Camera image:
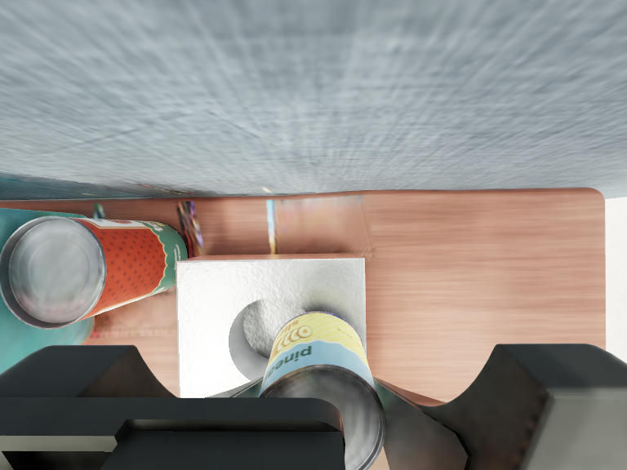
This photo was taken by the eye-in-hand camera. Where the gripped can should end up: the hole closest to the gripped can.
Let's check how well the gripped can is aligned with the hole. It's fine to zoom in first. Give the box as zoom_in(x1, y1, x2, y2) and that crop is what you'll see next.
zoom_in(160, 200, 430, 470)
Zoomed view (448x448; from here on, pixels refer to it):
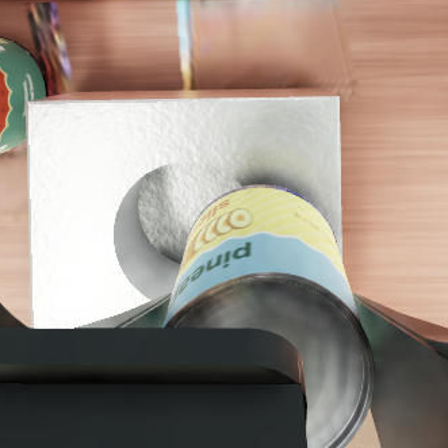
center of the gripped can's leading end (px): (261, 256)
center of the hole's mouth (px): (186, 235)
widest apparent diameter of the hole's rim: 149 px
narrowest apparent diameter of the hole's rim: 146 px
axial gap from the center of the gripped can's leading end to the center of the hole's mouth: 5 mm
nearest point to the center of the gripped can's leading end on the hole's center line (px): (184, 241)
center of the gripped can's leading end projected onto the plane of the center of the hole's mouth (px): (261, 250)
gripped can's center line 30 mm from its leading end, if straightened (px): (260, 302)
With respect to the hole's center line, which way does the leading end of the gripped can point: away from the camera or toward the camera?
toward
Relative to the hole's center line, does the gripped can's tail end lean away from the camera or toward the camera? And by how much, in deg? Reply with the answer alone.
away, 7°
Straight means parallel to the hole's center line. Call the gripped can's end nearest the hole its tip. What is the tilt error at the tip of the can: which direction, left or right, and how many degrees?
Left, 2°
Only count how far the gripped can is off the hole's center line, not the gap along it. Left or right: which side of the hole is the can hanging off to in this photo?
right
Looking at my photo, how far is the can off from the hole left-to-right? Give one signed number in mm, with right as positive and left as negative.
+33 mm
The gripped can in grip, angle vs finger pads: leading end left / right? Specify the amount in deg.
0°
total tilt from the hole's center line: 7°
